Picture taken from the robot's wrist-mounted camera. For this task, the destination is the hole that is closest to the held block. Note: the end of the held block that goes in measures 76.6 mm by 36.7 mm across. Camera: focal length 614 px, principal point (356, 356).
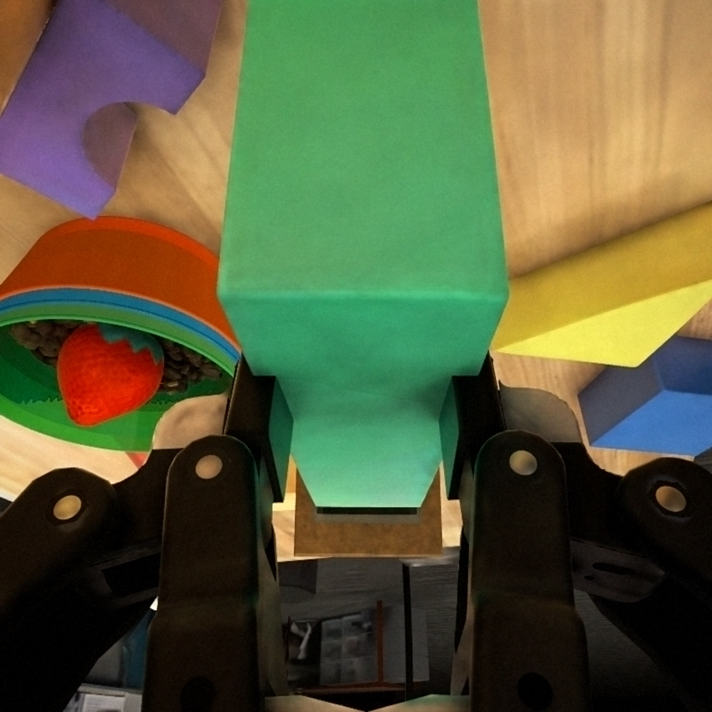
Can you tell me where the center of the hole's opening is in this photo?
(366, 413)
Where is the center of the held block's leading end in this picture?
(367, 404)
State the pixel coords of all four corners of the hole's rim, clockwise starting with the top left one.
(319, 321), (411, 321), (416, 514), (315, 514)
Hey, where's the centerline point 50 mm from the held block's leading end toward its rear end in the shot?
(366, 349)
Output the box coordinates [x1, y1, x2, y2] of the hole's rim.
[315, 321, 416, 514]
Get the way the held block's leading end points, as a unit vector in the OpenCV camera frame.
[0.02, 0.40, 0.92]
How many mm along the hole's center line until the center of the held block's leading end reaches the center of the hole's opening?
Can't tell exactly when looking along the axis: probably 0 to 23 mm. A look from the side would help.
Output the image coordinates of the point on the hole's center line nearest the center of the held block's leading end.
(366, 404)
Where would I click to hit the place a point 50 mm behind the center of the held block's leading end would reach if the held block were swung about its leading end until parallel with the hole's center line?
(368, 369)
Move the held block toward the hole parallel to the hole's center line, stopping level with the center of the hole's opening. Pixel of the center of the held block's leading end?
(367, 413)
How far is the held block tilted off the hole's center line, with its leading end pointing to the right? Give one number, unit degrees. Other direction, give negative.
0.7
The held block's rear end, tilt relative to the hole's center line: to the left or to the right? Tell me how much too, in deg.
left, 0.7°
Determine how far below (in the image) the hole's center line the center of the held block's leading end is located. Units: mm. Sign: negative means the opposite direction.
-0.1
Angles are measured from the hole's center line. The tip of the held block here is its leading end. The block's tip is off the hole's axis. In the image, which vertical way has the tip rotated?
Down
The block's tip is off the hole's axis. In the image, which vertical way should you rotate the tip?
Up
